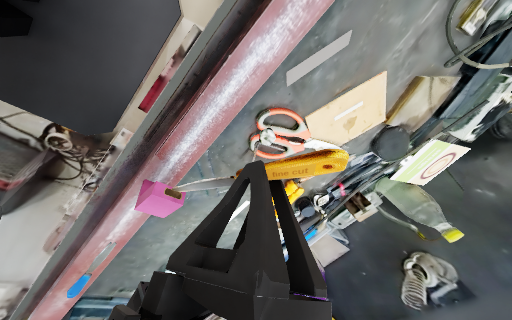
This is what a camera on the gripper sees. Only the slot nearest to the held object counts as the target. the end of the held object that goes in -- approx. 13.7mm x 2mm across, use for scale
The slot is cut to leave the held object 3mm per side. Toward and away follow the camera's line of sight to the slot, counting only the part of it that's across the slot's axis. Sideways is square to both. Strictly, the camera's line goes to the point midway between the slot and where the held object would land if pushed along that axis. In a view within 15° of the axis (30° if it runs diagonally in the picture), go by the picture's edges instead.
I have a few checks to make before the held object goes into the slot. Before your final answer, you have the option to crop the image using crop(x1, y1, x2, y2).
crop(140, 140, 240, 240)
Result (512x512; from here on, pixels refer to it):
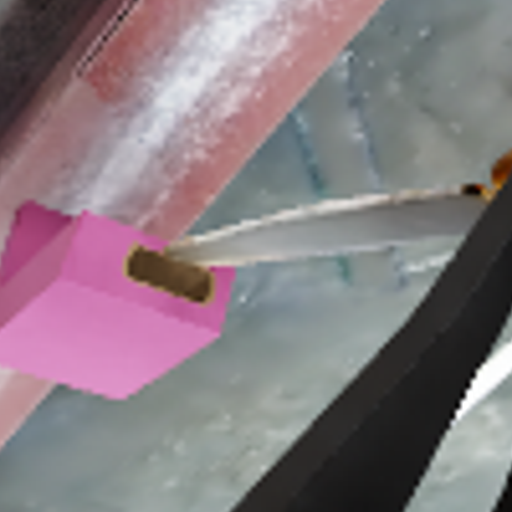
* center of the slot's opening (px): [170, 275]
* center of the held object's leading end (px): [173, 256]
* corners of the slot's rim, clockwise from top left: [134, 244], [214, 275], [206, 305], [124, 275]
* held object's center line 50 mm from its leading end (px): [301, 235]
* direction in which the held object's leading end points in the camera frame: [-0.77, 0.18, 0.61]
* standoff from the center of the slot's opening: 2.6 mm
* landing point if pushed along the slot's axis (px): [167, 260]
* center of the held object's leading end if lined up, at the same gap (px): [176, 271]
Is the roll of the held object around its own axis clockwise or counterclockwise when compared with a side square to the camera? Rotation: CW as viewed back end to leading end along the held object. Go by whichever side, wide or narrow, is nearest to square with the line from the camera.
clockwise
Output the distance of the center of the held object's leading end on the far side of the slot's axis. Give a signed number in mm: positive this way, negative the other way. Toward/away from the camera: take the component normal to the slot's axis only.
1.8
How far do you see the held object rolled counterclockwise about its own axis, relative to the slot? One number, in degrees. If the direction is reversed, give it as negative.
-1
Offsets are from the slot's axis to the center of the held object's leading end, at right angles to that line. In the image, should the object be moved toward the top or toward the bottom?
Bottom
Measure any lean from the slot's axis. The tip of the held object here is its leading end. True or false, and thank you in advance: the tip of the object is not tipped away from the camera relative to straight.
False
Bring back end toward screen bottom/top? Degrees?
Toward screen top, 14°
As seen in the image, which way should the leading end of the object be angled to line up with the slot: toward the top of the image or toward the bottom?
bottom
